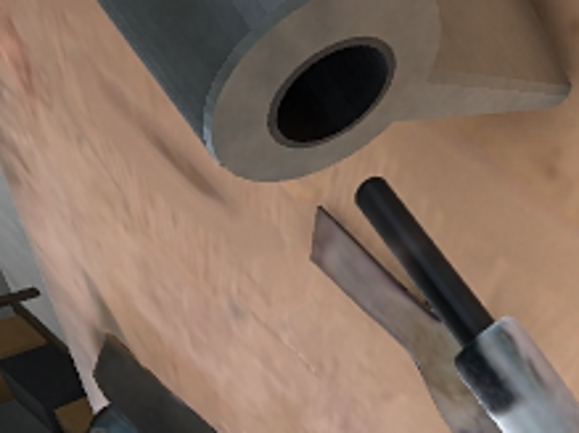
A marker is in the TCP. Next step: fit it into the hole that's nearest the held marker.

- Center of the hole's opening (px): (334, 97)
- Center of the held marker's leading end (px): (366, 186)
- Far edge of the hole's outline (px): (350, 124)
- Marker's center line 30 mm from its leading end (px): (542, 418)
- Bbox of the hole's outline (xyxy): [276, 45, 388, 142]
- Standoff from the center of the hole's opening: 7 mm
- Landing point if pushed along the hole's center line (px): (321, 119)

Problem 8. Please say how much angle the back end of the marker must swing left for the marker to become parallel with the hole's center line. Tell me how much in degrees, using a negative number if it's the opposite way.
4

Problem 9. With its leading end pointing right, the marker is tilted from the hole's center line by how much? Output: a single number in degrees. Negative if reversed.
-4

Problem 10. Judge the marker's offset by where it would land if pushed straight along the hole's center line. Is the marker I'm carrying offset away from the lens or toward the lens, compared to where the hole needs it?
It's offset away from the lens.

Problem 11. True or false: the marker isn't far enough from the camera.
False

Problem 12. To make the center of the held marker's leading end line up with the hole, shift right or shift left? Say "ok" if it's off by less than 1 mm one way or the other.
Right

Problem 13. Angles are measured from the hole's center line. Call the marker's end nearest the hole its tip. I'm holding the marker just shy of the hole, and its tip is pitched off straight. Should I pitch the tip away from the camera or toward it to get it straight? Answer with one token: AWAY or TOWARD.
TOWARD

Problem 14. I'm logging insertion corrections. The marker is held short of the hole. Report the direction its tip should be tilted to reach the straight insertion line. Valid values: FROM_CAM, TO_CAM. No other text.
TO_CAM
